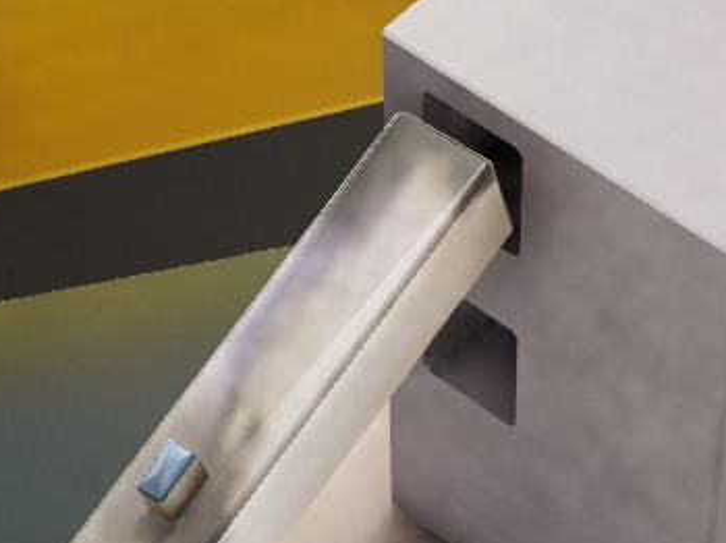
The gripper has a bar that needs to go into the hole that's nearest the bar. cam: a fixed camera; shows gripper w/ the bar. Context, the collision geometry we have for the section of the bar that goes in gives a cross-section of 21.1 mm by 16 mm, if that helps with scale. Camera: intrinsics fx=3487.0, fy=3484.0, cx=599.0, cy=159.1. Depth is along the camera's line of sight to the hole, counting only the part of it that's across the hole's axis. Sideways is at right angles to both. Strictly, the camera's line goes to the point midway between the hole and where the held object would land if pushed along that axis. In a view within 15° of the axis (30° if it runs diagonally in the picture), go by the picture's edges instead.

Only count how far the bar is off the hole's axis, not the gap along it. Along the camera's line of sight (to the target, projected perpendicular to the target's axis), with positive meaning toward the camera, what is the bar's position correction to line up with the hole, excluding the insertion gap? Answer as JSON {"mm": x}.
{"mm": -5}
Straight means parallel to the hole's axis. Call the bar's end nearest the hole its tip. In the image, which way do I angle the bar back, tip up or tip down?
Tip down
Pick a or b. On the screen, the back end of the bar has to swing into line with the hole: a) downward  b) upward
b
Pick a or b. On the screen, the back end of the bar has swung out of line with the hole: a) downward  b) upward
a
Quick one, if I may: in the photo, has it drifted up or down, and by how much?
Up, 2 mm
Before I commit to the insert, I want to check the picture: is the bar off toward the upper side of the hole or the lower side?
It's off toward the upper side in the picture.
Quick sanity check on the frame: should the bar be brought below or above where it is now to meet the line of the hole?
Below
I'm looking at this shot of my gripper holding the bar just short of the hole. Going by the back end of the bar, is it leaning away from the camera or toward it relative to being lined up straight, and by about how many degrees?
Away from the camera, 14°
